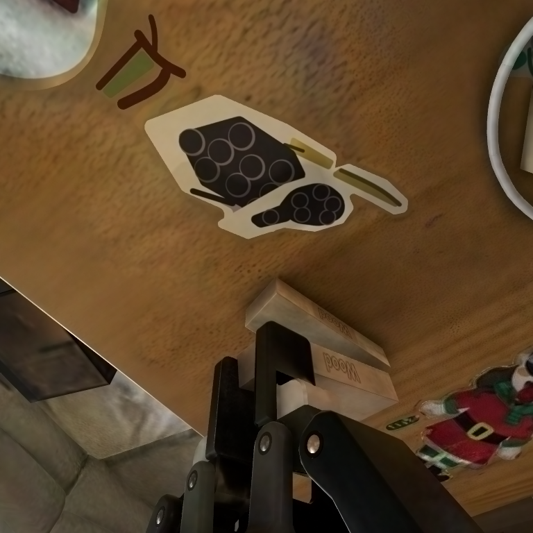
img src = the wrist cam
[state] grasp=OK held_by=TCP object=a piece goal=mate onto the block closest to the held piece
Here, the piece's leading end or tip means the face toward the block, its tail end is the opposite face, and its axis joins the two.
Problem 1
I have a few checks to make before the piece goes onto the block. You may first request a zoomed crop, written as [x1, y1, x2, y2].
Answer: [160, 210, 420, 470]
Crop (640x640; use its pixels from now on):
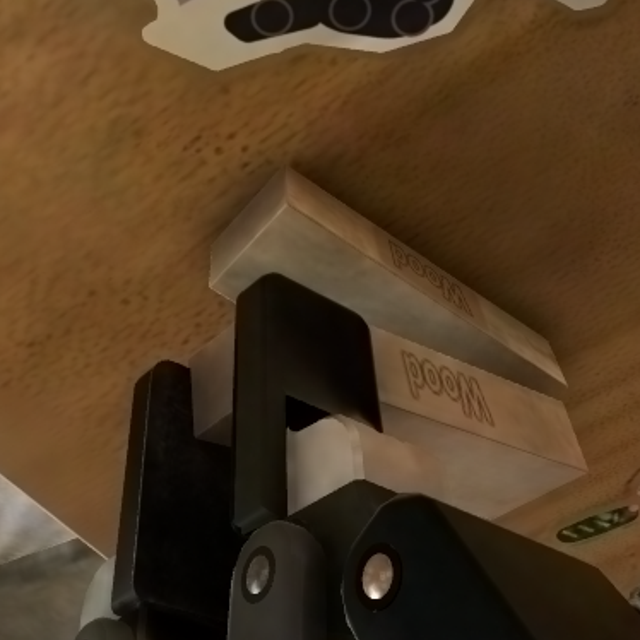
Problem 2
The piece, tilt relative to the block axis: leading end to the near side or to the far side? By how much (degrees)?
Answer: near side, 18 degrees
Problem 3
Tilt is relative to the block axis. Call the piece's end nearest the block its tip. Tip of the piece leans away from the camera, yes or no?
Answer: No
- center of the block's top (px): [395, 339]
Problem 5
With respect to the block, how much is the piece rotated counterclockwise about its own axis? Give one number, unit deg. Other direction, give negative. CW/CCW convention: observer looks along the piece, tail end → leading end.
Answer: -1
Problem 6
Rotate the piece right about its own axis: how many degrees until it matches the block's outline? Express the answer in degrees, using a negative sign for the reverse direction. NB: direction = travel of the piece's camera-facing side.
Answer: -1
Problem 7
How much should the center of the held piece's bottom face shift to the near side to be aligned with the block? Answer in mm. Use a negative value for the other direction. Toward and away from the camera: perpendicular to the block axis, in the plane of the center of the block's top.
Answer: -3
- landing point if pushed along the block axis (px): [380, 331]
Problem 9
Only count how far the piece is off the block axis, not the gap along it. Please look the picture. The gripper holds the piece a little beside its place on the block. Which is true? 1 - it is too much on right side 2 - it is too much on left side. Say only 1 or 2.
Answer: 2
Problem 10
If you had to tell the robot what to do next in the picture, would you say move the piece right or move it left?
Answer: I'd say move it right.
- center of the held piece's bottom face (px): [389, 381]
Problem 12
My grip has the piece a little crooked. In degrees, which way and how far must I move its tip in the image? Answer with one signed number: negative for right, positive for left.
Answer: -2°
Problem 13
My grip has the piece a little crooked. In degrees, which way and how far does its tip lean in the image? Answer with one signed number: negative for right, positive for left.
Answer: 2°
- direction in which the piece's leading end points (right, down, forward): [-0.11, -0.71, 0.70]
